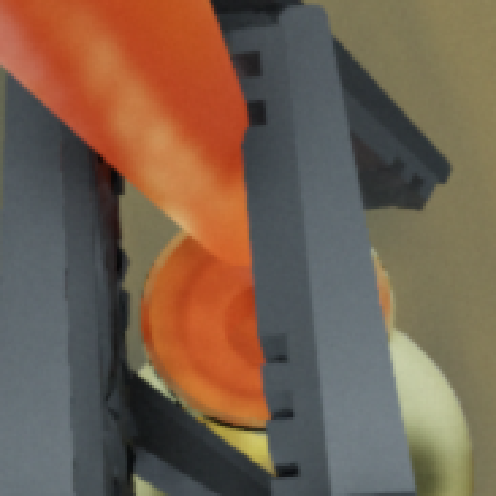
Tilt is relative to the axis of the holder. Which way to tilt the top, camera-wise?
Away from the camera.
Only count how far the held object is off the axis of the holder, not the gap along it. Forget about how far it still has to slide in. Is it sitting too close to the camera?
No
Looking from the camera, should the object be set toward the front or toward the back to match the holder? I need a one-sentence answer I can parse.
It should be set toward the front.
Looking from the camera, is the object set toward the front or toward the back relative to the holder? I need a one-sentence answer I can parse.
It is set toward the back.
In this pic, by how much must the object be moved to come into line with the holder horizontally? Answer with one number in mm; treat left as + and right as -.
-1.5 mm
